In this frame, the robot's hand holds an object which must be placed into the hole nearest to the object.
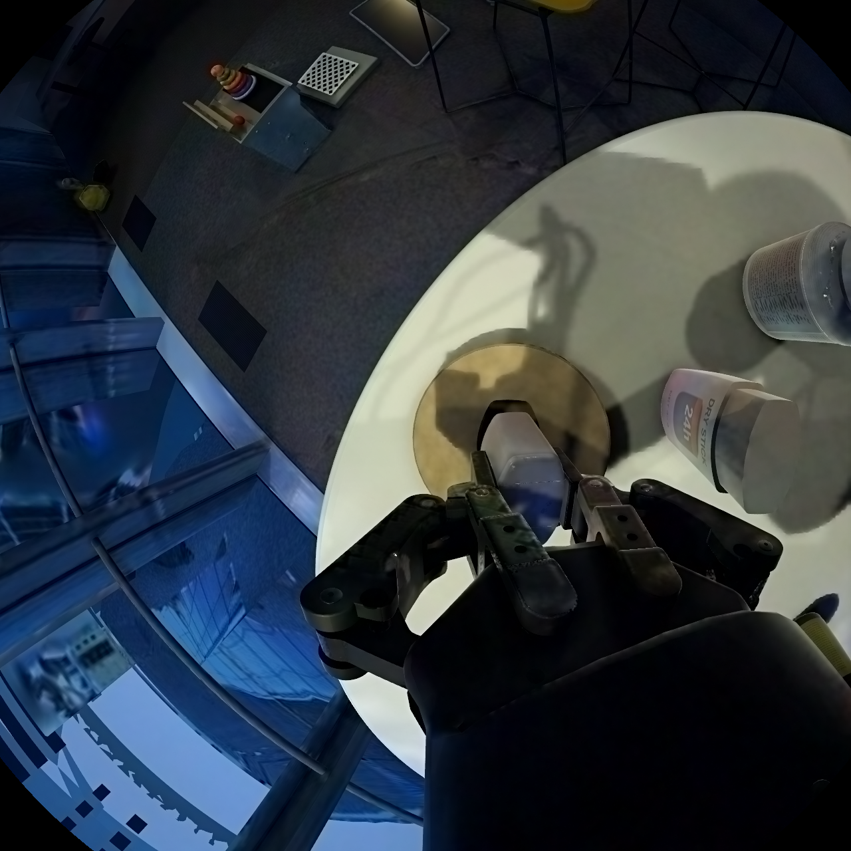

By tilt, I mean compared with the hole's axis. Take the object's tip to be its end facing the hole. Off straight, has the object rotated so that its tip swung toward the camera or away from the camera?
Toward the camera
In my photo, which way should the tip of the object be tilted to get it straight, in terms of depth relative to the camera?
Away from the camera
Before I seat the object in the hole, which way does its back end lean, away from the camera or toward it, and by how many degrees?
Away from the camera, by 6.8 degrees.
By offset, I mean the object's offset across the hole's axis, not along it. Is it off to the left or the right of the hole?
right
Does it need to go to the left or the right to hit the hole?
left
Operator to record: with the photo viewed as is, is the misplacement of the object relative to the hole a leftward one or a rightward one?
Rightward
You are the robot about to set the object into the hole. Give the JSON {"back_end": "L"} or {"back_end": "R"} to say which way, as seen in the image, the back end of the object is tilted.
{"back_end": "R"}
